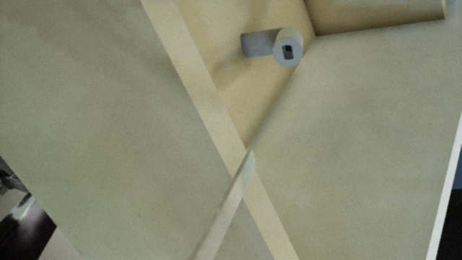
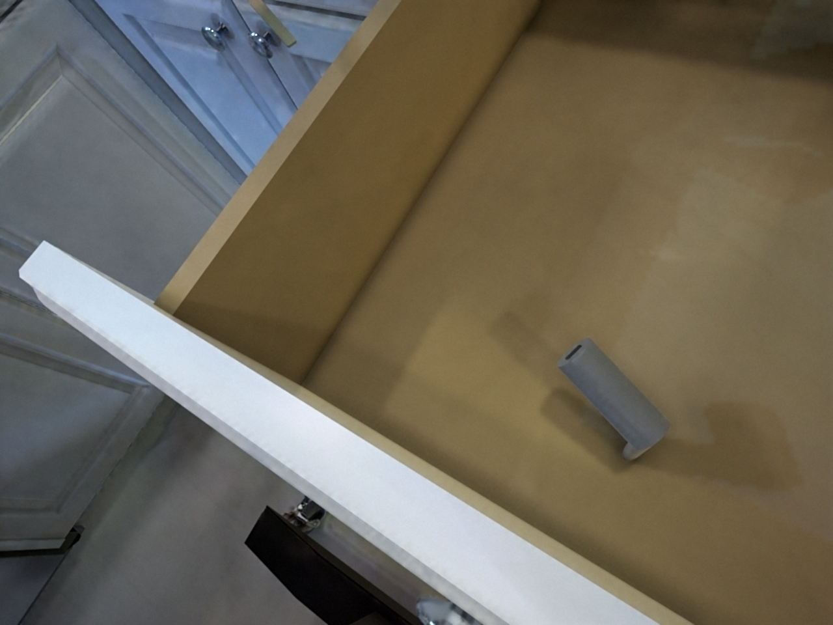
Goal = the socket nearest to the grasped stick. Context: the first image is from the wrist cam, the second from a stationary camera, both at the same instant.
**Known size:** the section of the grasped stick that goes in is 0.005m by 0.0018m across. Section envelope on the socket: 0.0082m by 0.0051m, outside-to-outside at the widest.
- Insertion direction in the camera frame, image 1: [0.13, -0.32, 0.94]
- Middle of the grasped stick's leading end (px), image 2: (292, 44)
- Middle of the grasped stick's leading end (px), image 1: (252, 157)
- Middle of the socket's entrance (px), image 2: (573, 352)
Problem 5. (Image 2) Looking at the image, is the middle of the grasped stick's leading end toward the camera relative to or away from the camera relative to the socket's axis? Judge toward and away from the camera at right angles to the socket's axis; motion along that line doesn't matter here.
Away
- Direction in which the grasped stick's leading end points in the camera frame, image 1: [0.22, -0.27, 0.94]
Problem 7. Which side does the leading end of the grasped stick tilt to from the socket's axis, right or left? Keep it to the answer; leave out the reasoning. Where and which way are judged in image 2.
Left
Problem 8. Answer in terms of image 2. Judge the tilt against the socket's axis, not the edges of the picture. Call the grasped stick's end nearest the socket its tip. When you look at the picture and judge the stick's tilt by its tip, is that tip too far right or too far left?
The tip is too far left.
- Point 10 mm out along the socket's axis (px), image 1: (287, 55)
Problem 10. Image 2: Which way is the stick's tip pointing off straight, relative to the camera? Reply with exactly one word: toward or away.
toward
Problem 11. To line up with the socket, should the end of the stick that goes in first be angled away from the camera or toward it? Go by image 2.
away
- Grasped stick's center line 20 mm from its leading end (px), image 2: (262, 9)
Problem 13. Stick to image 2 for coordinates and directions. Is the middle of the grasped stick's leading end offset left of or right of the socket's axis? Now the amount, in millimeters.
Right, 2.9 mm
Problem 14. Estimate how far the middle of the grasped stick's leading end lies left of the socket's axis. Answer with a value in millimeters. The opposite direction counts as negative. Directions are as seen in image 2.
-2.9
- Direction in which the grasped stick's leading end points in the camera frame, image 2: [0.63, 0.76, -0.12]
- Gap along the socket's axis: 163.6 mm
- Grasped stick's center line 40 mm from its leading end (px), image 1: (212, 225)
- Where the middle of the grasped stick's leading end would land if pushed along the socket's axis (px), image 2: (577, 345)
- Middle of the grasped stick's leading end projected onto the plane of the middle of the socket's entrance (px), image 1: (279, 46)
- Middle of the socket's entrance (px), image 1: (287, 52)
